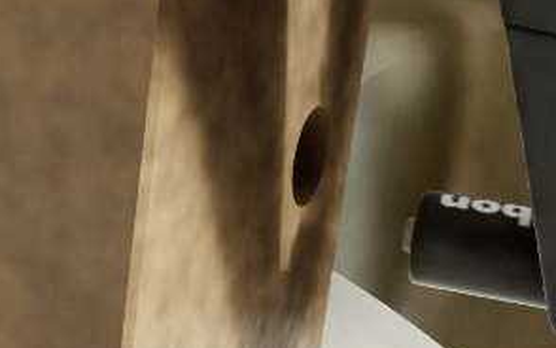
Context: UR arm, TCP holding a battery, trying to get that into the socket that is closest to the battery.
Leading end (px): [406, 234]
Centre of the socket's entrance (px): [310, 156]
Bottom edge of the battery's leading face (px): [398, 279]
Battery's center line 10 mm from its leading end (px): [501, 250]
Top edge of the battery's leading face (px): [413, 188]
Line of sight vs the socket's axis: 73 deg
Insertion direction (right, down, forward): [-0.89, -0.19, 0.42]
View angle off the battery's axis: 84 deg
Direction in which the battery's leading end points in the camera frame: [-0.93, -0.15, 0.33]
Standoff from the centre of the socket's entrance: 10.6 mm
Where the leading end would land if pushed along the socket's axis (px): [314, 213]

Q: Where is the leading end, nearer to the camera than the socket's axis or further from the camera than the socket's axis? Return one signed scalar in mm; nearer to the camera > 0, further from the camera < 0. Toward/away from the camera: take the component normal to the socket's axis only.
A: -5.8

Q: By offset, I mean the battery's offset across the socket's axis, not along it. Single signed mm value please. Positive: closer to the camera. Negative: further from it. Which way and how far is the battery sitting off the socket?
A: -5.8

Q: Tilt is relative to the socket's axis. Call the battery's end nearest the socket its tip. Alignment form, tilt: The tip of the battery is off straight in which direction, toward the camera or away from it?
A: The tip is off straight by 6° toward the camera.

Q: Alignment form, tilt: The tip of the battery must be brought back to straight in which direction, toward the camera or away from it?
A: The tip must be brought back 6° away from the camera.

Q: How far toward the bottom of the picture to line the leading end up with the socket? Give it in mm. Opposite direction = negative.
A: -6.1

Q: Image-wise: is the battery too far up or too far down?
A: Too far down

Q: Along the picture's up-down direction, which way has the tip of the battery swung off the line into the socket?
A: Downward
